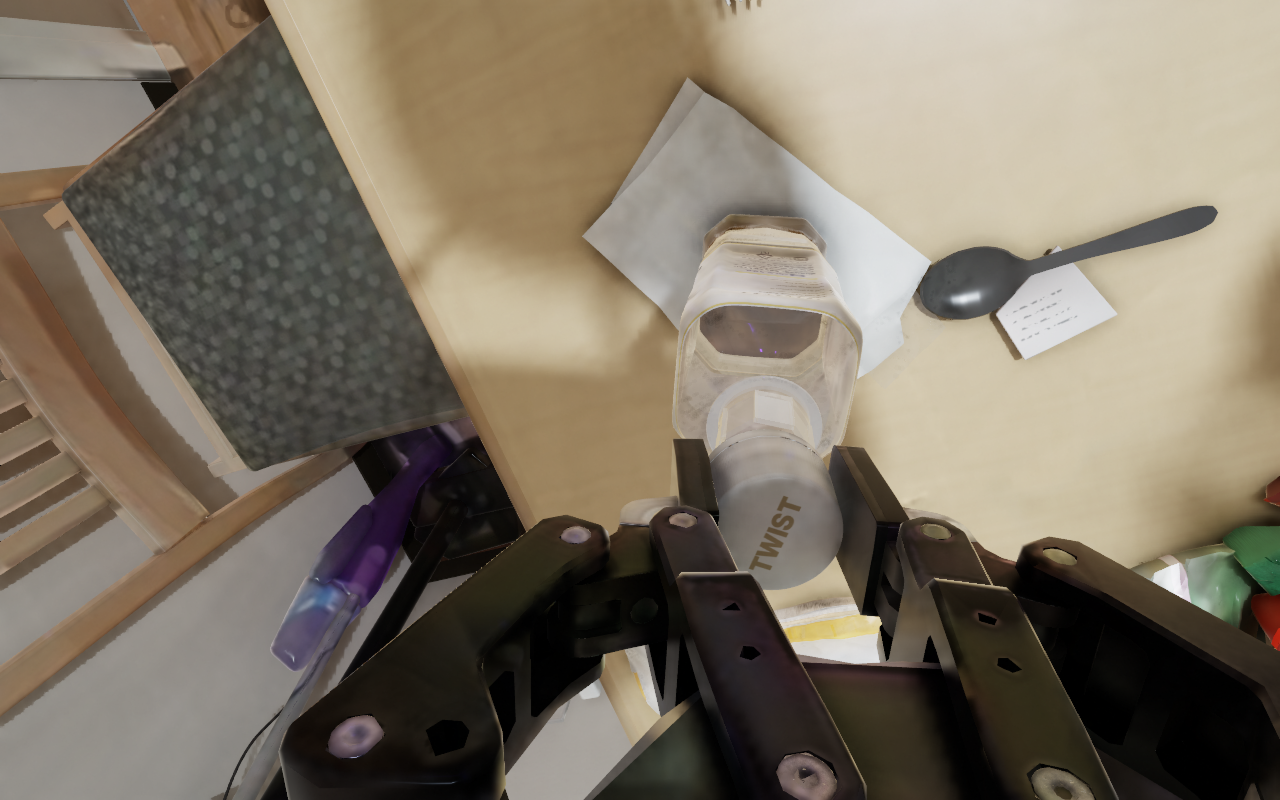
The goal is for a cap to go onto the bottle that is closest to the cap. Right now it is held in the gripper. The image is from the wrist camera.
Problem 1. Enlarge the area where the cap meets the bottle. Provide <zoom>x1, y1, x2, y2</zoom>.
<zoom>640, 350, 850, 560</zoom>
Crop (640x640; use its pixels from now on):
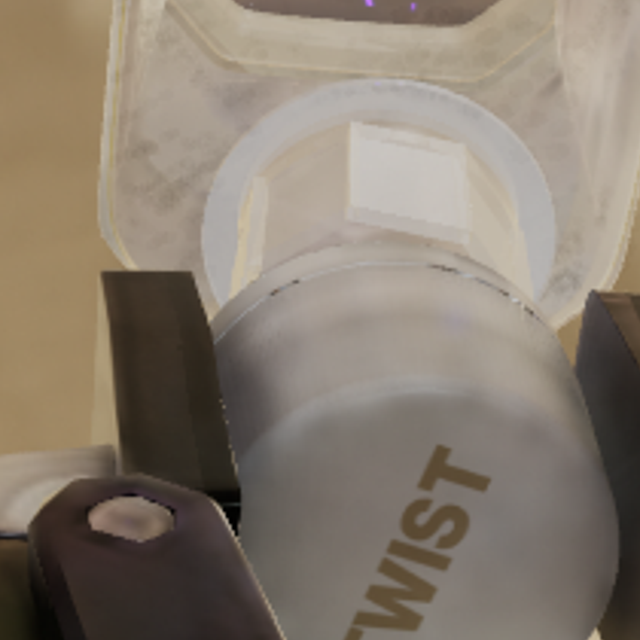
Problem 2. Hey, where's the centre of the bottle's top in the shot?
[375, 346]
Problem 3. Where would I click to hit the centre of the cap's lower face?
[372, 422]
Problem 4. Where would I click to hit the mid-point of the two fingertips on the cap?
[375, 391]
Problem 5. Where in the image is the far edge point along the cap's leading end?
[375, 594]
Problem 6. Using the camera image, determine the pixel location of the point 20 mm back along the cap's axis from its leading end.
[411, 557]
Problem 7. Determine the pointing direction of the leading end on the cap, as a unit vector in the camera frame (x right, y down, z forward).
[0.02, -0.36, 0.93]
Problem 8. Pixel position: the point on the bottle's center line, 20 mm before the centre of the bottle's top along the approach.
[377, 473]
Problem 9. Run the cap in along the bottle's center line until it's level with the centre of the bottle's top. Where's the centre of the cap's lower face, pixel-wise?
[371, 348]
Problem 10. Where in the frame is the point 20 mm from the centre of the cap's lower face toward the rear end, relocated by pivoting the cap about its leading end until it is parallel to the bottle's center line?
[373, 566]
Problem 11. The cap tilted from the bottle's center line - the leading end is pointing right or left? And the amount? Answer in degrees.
Left, 8 degrees
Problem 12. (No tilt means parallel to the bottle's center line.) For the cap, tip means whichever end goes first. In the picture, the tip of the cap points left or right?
left
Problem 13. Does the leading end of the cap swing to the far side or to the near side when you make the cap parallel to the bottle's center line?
Near side
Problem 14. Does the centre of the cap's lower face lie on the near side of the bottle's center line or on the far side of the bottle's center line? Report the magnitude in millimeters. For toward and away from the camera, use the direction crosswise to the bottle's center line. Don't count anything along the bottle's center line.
Far side, 0.2 mm
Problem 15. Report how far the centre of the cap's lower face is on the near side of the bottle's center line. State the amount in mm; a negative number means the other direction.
-0.2
